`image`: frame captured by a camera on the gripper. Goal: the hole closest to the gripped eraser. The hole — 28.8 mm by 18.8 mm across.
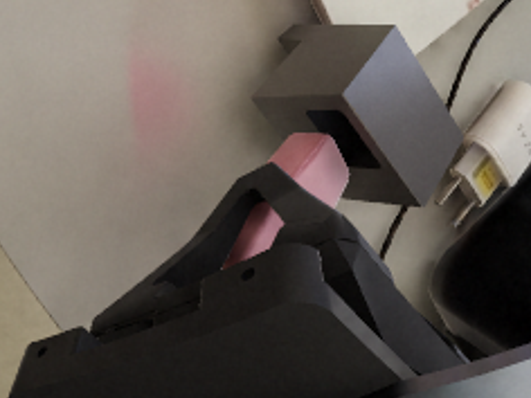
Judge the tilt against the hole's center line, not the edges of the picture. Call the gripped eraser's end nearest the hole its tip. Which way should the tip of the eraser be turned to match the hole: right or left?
Right
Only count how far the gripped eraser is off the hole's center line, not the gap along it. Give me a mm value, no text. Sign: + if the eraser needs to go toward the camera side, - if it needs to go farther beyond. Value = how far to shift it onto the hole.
8.0
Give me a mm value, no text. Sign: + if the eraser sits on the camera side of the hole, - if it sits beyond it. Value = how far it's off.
-8.0
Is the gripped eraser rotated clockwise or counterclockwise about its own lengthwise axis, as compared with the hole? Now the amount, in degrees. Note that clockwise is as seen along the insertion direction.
Clockwise, 10 degrees
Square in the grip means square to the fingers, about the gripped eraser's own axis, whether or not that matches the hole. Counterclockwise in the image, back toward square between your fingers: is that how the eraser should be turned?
Yes
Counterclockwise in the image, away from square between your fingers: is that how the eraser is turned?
No
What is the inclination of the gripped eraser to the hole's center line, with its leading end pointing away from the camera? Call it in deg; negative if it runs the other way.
+7
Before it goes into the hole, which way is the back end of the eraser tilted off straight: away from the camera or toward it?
The back end is tilted 7° toward the camera.
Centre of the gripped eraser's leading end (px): (323, 150)
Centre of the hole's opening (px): (343, 140)
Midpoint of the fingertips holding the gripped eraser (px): (281, 202)
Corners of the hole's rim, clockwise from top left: (303, 110), (341, 109), (384, 169), (345, 167)
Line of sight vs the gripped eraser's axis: 56 degrees
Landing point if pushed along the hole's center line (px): (329, 143)
